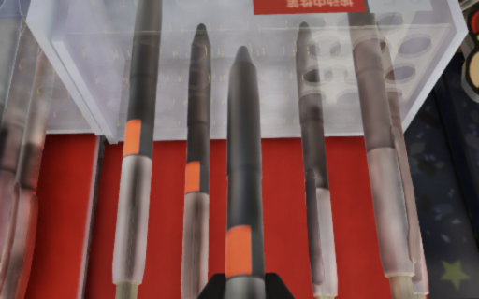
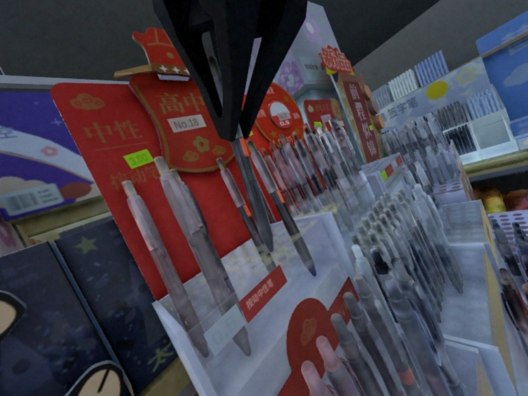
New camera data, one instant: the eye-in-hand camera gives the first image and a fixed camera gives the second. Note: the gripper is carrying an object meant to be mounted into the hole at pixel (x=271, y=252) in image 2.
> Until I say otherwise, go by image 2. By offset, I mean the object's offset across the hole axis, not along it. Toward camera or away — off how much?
6 mm toward the camera.

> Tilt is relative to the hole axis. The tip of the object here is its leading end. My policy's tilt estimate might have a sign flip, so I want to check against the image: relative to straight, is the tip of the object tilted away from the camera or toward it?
The tip is tilted away from the camera.

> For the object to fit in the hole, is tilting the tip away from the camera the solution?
No

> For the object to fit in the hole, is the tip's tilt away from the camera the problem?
Yes

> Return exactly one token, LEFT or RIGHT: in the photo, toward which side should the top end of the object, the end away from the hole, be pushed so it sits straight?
LEFT

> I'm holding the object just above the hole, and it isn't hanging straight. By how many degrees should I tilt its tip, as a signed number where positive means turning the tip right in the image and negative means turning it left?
6°
